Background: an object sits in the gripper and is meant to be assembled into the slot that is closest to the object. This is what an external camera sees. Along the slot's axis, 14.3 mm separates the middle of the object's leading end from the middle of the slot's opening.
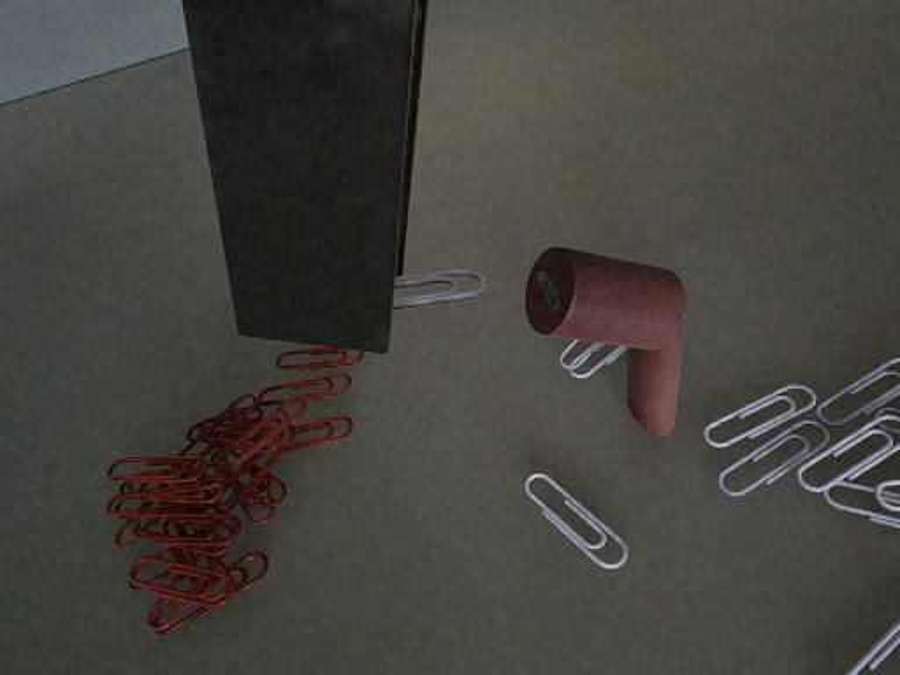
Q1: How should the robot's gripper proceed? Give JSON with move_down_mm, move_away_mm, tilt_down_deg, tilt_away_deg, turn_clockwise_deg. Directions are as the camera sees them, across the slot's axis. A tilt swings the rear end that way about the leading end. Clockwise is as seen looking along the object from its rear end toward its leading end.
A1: {"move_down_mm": -0.1, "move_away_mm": 0.3, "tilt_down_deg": -17, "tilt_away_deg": -3, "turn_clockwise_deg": 2}
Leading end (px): (485, 280)
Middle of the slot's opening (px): (548, 290)
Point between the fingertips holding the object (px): (326, 296)
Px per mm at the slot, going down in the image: 5.1
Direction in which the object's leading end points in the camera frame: [0.93, -0.17, 0.32]
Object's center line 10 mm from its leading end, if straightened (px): (437, 271)
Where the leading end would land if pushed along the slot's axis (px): (549, 291)
